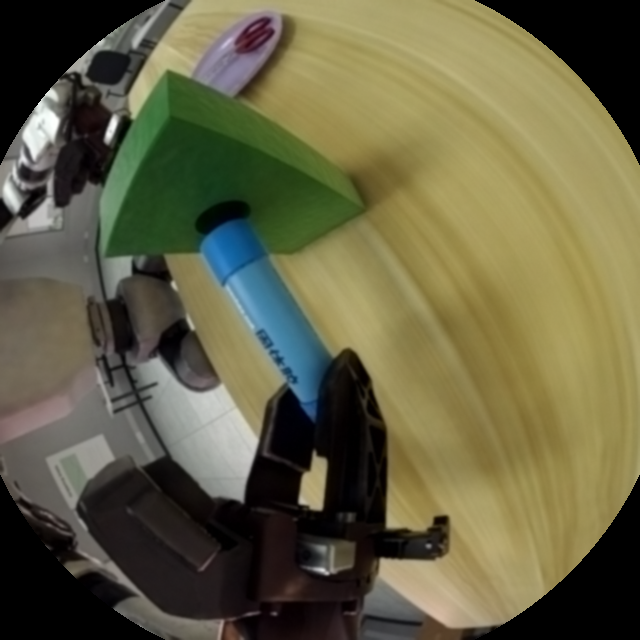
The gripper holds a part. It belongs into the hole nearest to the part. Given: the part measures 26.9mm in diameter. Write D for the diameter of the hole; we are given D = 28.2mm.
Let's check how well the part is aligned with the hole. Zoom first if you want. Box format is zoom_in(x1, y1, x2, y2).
zoom_in(90, 160, 430, 500)
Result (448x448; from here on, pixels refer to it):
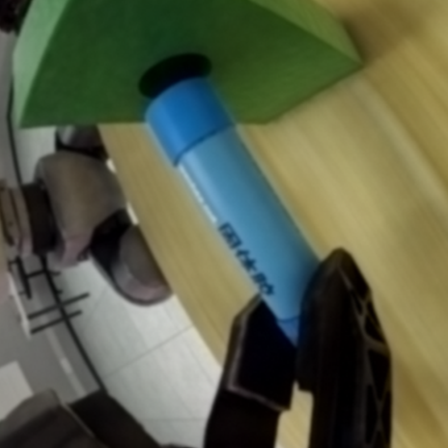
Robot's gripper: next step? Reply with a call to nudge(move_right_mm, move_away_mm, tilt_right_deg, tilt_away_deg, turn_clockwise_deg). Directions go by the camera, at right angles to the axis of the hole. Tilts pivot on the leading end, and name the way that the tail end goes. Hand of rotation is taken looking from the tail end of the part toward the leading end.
nudge(1.9, -3.4, -12, -3, 0)
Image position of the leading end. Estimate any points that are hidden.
(177, 100)
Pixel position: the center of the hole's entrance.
(175, 77)
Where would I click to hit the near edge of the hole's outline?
(169, 56)
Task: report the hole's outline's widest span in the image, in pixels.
78 px
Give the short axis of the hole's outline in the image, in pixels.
39 px
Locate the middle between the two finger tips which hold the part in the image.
(306, 264)
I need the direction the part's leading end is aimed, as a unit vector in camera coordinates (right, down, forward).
[-0.54, -0.84, -0.10]
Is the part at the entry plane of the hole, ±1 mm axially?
no
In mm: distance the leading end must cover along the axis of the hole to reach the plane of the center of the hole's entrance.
7.5 mm
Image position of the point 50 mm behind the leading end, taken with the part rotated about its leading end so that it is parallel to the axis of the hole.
(223, 232)
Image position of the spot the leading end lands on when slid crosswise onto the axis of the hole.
(180, 94)
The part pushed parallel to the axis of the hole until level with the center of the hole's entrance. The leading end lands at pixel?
(171, 83)
